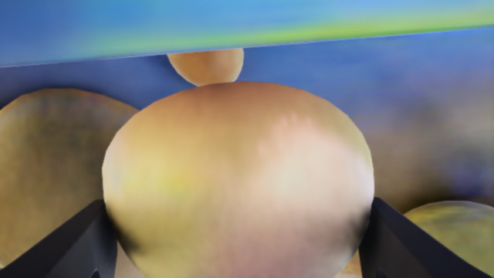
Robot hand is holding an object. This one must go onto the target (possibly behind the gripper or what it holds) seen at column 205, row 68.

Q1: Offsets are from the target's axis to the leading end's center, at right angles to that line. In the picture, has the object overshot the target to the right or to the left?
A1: It has overshot to the right.
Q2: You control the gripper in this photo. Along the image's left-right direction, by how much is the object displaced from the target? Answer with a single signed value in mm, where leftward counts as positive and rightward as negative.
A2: -4.8 mm
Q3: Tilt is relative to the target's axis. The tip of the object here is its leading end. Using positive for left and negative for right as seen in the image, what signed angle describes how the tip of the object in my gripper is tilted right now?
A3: -5°
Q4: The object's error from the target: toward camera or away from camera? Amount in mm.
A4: Away from camera, 7.8 mm.
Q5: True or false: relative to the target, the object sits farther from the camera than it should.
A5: True
